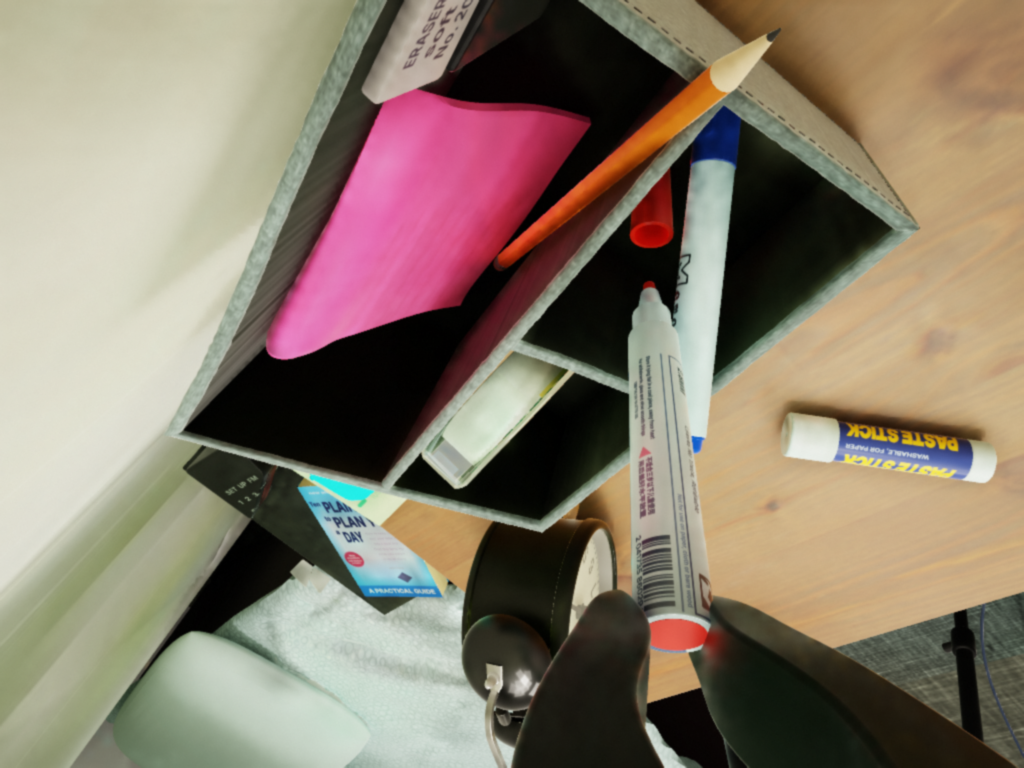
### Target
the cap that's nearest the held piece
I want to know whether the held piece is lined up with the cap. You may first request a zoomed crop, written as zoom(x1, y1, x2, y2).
zoom(570, 140, 800, 370)
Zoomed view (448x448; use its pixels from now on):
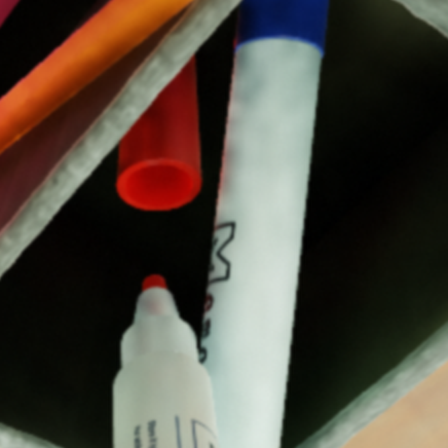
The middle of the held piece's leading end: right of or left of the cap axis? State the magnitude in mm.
Left, 1 mm
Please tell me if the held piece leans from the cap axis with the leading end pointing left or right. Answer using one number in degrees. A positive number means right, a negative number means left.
-3
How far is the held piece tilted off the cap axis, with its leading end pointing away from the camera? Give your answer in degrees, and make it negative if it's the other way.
22
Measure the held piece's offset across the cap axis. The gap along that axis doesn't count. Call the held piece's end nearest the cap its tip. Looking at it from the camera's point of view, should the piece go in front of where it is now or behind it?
behind
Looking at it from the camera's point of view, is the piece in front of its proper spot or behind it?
front
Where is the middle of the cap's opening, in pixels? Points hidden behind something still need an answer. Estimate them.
x=158, y=185
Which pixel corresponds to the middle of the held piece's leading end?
x=153, y=281
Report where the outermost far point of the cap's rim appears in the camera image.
x=158, y=206
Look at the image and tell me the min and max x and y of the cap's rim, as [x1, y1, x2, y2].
[124, 164, 192, 206]
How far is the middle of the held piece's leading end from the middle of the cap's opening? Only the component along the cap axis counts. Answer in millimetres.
23 mm
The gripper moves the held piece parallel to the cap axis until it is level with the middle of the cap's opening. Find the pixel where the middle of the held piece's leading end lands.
x=155, y=173
